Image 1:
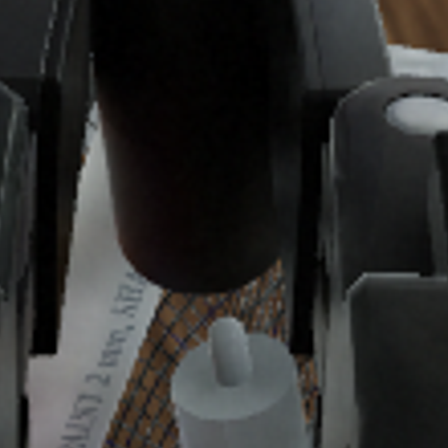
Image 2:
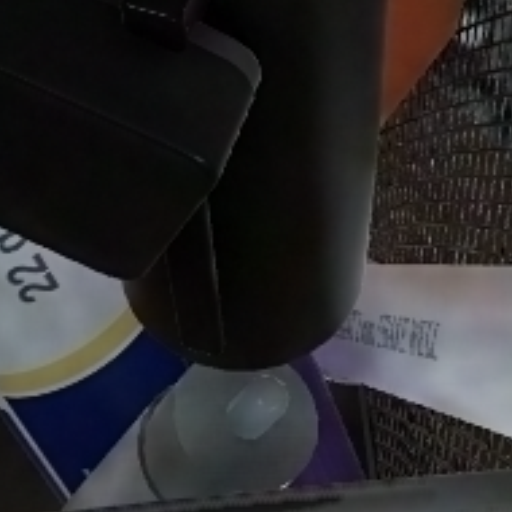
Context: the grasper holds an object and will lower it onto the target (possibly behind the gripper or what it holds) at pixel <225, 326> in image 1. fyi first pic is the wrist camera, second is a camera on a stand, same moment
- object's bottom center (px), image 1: (206, 216)
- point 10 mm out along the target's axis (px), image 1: (216, 272)
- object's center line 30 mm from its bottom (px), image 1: (179, 9)
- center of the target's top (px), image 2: (266, 390)
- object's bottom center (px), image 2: (243, 260)
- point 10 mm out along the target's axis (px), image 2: (267, 339)
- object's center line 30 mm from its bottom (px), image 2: (242, 11)
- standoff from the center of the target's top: 22.2 mm
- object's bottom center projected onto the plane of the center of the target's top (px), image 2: (243, 385)
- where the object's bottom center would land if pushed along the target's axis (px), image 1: (227, 343)
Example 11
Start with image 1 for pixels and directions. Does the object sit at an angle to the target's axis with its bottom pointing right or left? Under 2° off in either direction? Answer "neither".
neither
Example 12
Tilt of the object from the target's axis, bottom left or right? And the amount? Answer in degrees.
left, 1°
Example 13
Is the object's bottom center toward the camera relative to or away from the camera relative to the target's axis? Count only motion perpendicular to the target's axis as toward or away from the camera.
toward
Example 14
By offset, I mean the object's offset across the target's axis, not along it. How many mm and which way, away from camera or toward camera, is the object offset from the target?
2.1 mm toward the camera.
